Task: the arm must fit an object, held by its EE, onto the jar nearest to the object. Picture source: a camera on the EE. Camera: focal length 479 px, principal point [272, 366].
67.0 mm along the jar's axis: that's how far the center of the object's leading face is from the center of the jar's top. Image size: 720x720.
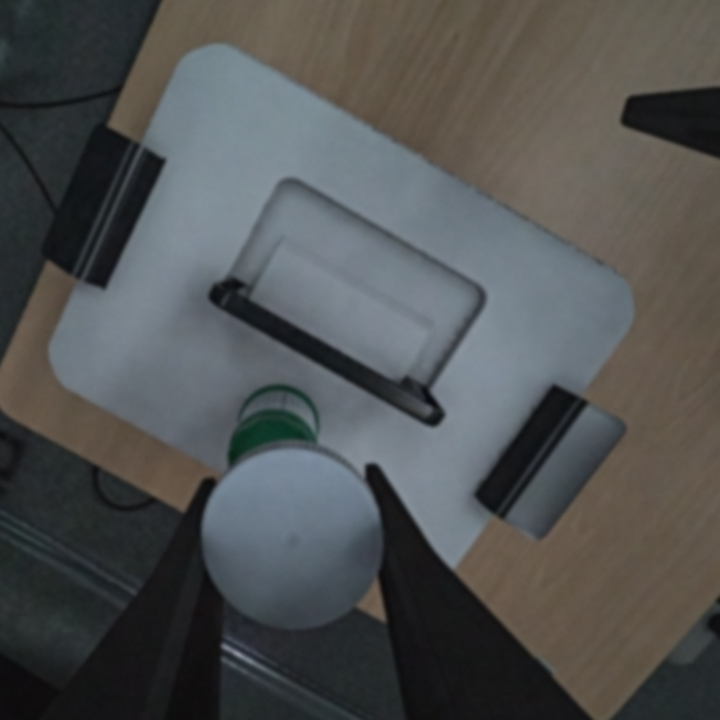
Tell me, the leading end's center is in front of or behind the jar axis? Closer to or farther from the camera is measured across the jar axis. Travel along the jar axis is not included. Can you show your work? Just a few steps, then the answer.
Leading end at [292, 525], jar at [272, 463]
Gap along the axis ≈ 67.0 mm
Pushed straight on, it lands at [296, 433]
Its miss has a component of 31.9 px toward the viewer
Scale that way ≈ 2.5 px/mm
Offset = 31.9 / 2.5 = 12.8 mm
=> In front

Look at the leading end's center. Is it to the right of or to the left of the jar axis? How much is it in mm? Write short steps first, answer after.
Leading end at [292, 525], jar at [272, 463]
Gap along the axis ≈ 67.0 mm
Pushed straight on, it lands at [296, 433]
Its miss has a component of 21.1 px to the right
Scale that way ≈ 2.64 px/mm
Offset = 21.1 / 2.64 = 8.0 mm
=> Right, 8.0 mm

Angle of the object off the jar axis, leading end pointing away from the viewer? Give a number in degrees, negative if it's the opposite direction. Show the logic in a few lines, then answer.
If it were straight, the object would be seen about 29° from end-on
It's seen about 19° from end-on
Its tail end leans 29 - 19 = 10° toward the viewer, so its leading end points away from the viewer
=> 10
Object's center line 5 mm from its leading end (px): [291, 532]
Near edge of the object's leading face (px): [302, 440]
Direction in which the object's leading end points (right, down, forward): [0.08, -0.01, 1.00]
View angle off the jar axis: 23°
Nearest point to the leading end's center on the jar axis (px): [254, 568]
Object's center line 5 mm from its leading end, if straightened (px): [291, 536]
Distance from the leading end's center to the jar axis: 15.1 mm
